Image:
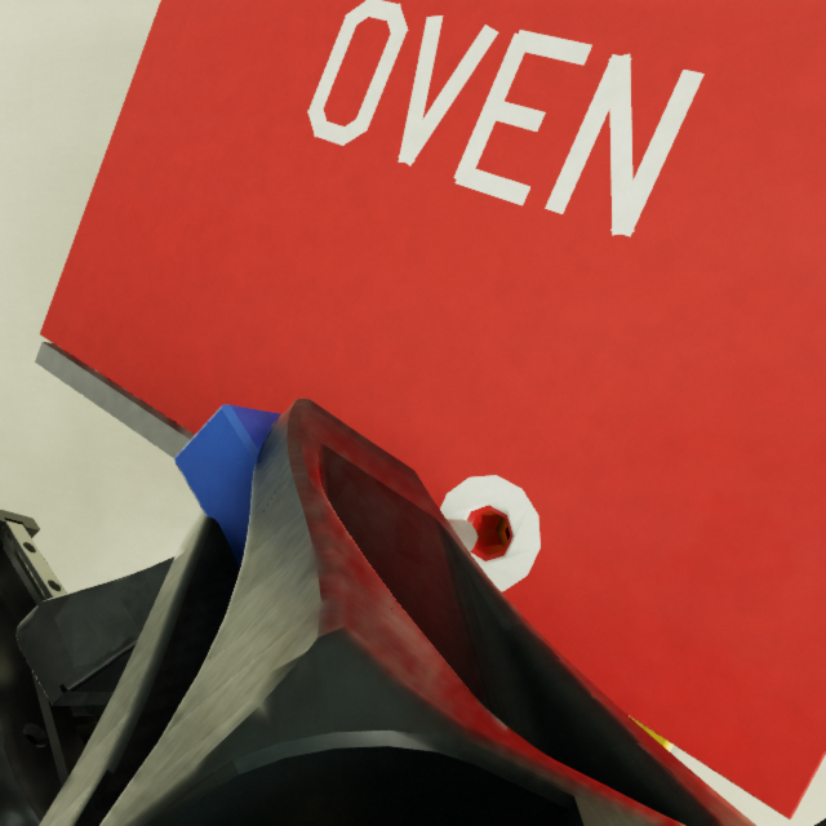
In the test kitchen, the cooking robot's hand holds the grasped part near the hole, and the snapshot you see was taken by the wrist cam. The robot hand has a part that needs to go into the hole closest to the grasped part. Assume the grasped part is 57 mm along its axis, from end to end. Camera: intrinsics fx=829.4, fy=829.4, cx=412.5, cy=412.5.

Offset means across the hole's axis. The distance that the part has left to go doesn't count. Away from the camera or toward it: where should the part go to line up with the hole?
Toward it
